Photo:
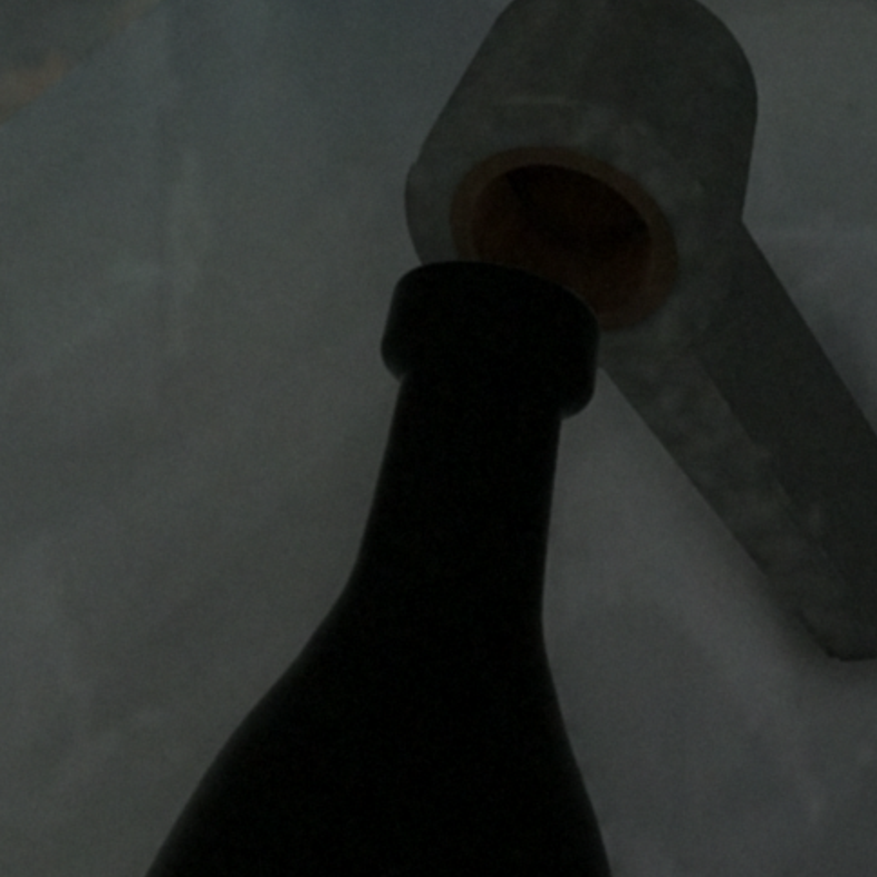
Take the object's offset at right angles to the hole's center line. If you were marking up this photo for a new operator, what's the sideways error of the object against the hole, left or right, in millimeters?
Left, 3.2 mm
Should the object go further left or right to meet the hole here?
right
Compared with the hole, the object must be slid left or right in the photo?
Right
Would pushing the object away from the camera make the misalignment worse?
No
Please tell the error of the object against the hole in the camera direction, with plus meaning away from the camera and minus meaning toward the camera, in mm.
-5.7 mm
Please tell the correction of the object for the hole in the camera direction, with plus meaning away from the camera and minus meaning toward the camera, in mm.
+5.7 mm
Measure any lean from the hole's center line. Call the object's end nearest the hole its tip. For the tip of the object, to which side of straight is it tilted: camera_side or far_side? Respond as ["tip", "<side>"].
["tip", "camera_side"]
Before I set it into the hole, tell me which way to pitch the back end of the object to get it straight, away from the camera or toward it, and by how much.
Toward the camera by 21°
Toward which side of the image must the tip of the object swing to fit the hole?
Right
